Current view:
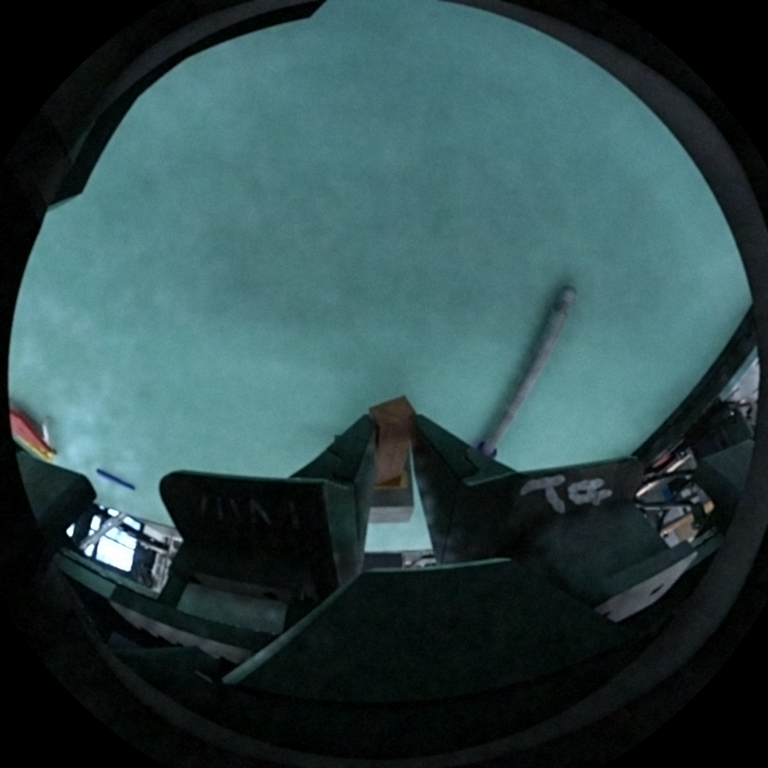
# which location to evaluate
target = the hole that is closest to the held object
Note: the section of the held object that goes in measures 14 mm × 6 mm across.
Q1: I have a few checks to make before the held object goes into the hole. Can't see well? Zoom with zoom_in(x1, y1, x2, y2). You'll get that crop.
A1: zoom_in(330, 420, 430, 520)
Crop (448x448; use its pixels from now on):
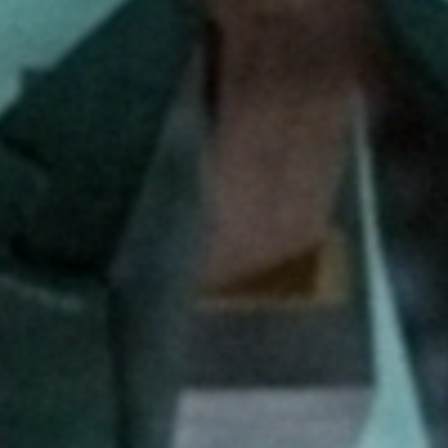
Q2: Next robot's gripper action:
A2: Roll the held object 24° clockwise, as seen from its tail end. Then slide it straight in.
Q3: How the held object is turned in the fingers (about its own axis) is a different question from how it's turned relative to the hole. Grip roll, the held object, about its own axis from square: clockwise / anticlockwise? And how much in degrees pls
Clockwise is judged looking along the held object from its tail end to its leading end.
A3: 24° anticlockwise
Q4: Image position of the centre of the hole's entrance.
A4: [257, 267]
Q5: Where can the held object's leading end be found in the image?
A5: [259, 254]
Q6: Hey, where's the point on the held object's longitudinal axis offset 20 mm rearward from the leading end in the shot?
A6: [265, 168]
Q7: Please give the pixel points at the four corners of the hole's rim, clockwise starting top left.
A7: [186, 236], [327, 234], [331, 298], [186, 299]
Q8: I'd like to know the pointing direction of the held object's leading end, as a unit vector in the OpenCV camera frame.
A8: [-0.02, 0.67, 0.74]
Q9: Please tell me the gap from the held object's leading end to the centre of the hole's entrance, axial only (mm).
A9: 4.3
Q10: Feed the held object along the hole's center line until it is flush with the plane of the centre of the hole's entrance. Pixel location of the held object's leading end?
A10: [257, 270]
